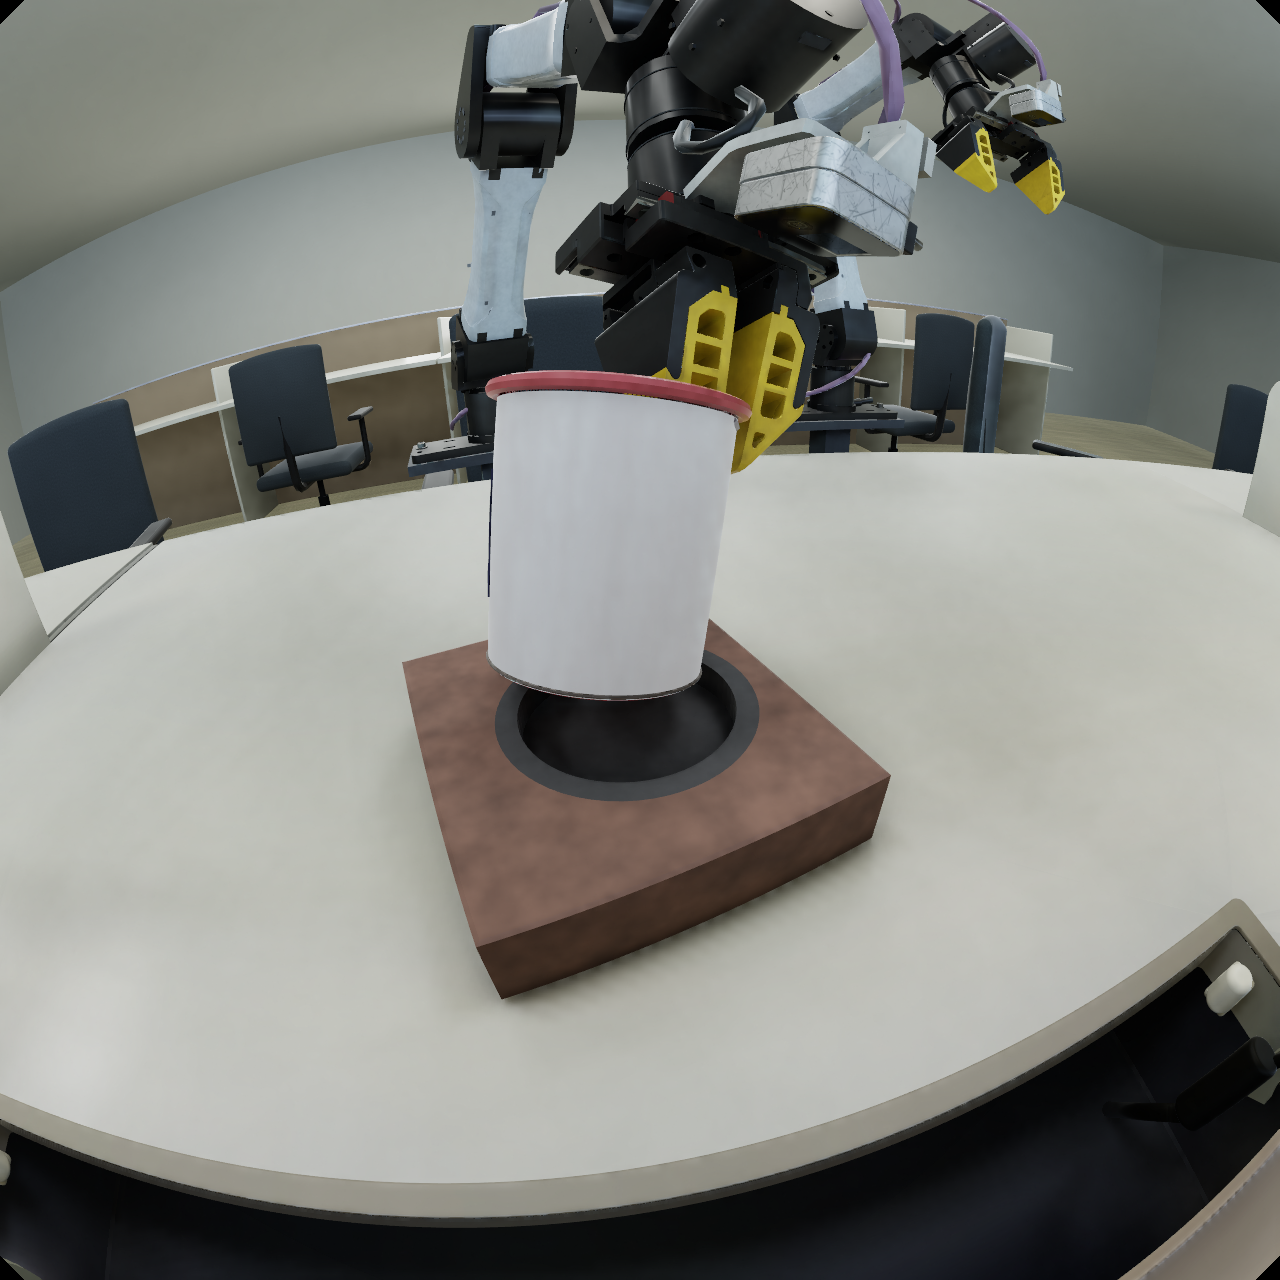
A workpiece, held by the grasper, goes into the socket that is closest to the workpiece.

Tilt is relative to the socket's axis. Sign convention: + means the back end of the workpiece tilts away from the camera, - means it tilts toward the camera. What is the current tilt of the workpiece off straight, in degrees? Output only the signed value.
+15
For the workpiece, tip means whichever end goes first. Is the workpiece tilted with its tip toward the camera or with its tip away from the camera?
It's tilted 15° with its tip toward the camera.
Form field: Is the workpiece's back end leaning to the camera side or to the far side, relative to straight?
The back end leans 15° to the far side.
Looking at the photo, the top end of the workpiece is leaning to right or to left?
right
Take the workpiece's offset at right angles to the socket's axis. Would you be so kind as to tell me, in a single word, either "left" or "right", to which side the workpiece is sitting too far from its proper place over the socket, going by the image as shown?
left
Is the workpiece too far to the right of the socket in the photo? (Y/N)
N
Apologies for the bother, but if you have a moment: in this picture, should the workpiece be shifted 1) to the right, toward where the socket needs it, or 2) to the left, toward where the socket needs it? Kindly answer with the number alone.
1
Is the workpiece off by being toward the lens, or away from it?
Away from the lens, 11.3 mm.
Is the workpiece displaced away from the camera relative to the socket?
Yes
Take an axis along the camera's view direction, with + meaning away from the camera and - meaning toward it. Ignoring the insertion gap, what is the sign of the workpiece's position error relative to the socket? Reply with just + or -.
+
